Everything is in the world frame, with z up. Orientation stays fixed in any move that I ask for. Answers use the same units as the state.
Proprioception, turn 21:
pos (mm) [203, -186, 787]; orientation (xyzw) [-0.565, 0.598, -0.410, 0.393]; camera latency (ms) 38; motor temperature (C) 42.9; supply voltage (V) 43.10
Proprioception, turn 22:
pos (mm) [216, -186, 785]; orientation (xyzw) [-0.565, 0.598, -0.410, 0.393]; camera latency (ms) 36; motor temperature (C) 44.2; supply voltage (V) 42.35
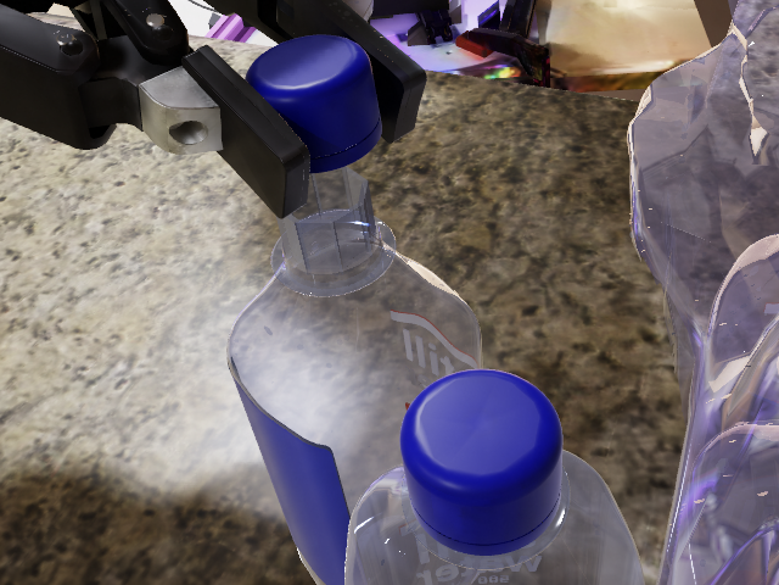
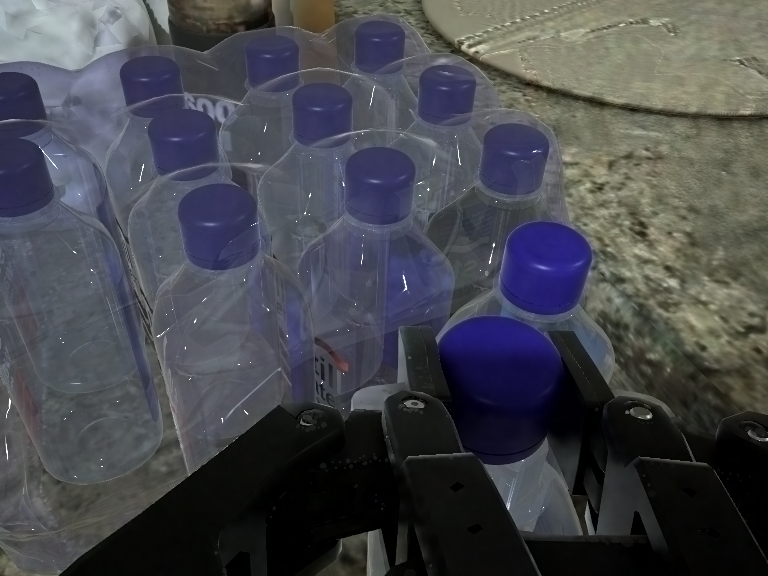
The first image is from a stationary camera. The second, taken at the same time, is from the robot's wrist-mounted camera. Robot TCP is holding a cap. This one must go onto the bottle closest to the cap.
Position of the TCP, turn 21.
[203, -186, 787]
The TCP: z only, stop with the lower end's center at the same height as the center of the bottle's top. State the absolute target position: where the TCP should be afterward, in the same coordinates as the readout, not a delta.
[216, -186, 774]
